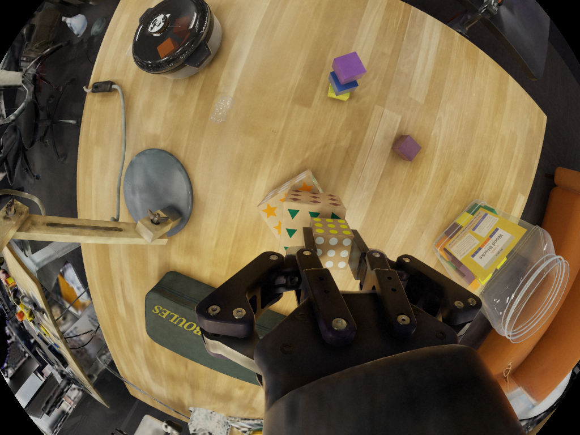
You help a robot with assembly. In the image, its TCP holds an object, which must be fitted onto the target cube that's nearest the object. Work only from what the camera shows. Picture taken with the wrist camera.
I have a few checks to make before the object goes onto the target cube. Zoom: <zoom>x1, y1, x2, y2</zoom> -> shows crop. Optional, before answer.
<zoom>270, 150, 420, 300</zoom>
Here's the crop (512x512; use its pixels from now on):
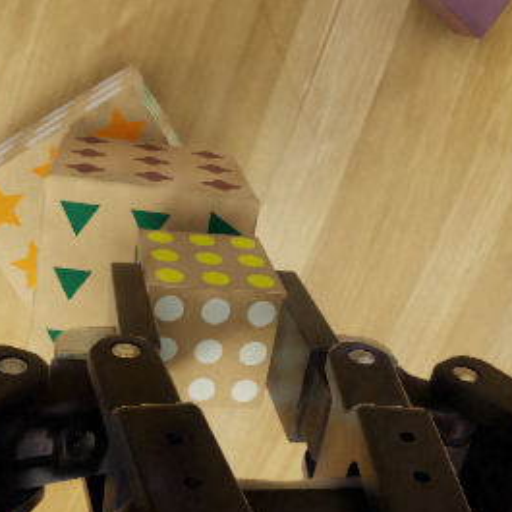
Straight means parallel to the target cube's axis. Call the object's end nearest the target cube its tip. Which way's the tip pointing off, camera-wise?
Toward the camera.
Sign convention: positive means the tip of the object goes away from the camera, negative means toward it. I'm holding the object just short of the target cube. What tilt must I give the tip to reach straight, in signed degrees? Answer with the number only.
5
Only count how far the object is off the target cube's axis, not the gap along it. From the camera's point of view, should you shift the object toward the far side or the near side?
The far side
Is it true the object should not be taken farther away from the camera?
No
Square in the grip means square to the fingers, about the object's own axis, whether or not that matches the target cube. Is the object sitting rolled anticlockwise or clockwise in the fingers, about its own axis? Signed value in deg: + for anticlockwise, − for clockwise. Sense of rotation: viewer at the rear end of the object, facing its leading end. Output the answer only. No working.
-1
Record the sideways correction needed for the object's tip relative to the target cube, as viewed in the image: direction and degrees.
Right, 3°
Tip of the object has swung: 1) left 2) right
1
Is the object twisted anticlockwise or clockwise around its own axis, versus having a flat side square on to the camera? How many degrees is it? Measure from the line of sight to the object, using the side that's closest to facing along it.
22° clockwise
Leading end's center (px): (190, 287)
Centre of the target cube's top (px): (139, 288)
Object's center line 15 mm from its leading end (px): (198, 317)
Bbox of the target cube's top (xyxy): [26, 173, 261, 390]
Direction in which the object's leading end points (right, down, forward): [0.01, -0.39, 0.92]
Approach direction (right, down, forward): [0.08, -0.31, 0.95]
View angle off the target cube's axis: 23°
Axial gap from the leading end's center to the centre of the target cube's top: 7.6 mm
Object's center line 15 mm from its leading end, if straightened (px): (194, 312)
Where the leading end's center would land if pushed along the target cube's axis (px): (188, 275)
